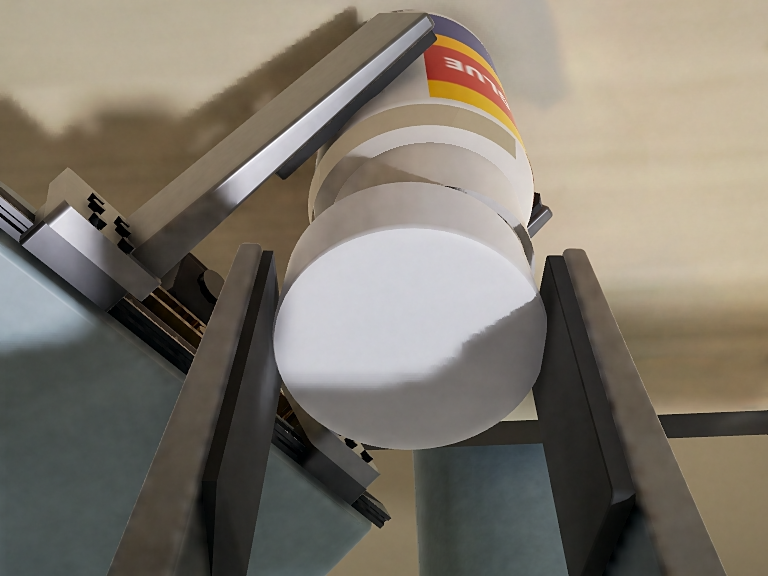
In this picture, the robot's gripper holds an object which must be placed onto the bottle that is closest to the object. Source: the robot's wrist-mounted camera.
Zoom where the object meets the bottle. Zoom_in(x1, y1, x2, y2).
zoom_in(170, 10, 580, 420)
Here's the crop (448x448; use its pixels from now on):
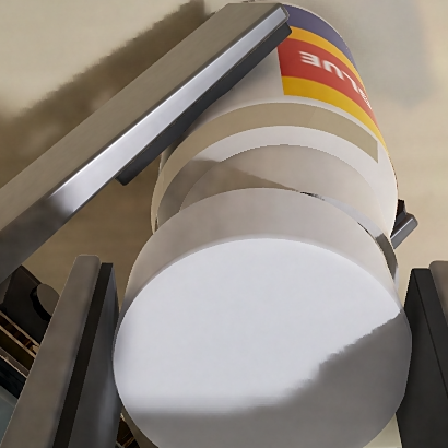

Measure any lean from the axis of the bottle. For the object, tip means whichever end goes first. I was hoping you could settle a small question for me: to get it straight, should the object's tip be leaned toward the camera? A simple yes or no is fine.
Yes

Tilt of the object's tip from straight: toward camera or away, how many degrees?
Away, 8°

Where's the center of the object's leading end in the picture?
(259, 313)

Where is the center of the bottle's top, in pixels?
(283, 292)

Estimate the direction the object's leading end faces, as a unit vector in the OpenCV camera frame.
[0.00, -0.52, 0.86]

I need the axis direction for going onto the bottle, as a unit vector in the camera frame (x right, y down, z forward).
[0.00, -0.63, 0.77]

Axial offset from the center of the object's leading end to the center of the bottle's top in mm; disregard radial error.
6.6 mm

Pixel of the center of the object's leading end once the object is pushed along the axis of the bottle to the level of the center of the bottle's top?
(258, 292)

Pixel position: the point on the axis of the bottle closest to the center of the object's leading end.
(285, 312)

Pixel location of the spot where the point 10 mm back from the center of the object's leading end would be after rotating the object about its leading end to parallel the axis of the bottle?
(260, 347)

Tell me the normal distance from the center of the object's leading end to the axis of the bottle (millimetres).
5.1
